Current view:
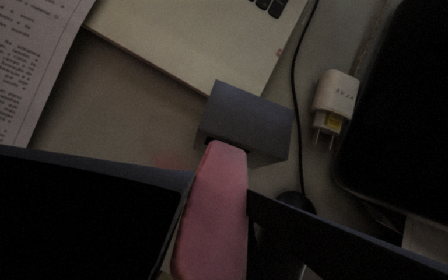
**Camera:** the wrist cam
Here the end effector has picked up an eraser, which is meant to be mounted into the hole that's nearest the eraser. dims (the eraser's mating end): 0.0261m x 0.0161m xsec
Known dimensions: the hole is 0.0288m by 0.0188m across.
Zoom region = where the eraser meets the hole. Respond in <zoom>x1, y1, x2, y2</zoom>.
<zoom>80, 20, 340, 280</zoom>
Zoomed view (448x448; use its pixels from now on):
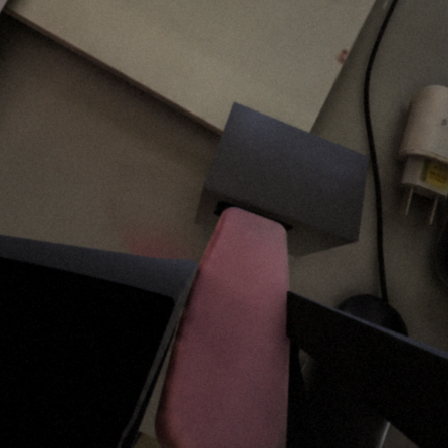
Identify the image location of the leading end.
(249, 226)
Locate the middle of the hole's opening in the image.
(251, 219)
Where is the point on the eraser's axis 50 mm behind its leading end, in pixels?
(220, 397)
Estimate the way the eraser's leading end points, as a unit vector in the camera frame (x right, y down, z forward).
[0.13, -0.69, 0.71]
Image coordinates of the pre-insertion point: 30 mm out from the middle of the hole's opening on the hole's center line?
(228, 300)
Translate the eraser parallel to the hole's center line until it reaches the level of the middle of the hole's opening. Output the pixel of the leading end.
(252, 213)
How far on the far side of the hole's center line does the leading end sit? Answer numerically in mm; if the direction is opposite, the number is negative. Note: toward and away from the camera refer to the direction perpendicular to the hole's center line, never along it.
-7
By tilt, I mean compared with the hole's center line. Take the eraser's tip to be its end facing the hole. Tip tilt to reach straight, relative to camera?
25.1° toward the camera.
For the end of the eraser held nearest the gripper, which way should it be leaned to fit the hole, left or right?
left
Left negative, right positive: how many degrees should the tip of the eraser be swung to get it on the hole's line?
4.8°
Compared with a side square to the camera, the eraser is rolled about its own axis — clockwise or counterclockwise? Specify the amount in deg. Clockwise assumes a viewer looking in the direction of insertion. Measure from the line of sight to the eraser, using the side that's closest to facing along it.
Clockwise, 14.2°
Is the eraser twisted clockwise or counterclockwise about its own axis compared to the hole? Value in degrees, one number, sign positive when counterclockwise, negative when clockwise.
-1.0
